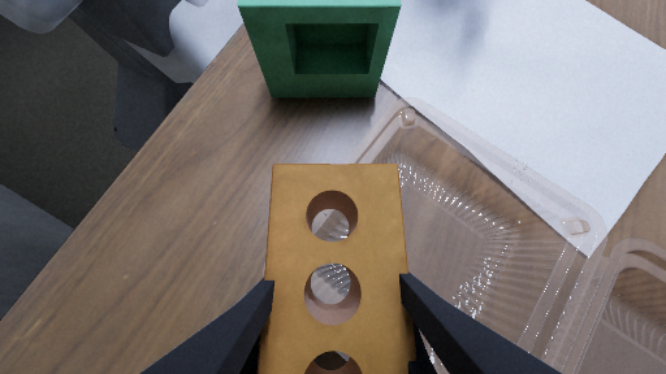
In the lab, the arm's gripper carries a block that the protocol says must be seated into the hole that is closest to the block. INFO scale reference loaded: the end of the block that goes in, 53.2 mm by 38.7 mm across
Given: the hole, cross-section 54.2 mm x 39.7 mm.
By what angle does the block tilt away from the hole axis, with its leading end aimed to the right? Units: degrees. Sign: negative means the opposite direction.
0.5
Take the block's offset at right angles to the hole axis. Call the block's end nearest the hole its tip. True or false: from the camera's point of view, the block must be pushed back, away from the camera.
True
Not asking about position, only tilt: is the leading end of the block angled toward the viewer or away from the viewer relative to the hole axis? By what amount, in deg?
away, 0.7°
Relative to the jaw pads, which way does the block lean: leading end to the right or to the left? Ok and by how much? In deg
left, 1.2°
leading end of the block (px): (334, 177)
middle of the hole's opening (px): (331, 52)
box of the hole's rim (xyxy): [284, 23, 379, 74]
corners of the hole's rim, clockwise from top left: (284, 23), (379, 23), (368, 74), (294, 74)
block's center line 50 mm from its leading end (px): (335, 285)
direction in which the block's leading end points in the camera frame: [-0.01, -0.96, 0.29]
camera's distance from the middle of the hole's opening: 17.9 cm
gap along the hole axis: 91 mm
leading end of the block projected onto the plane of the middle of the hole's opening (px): (331, 34)
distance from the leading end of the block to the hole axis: 13 mm
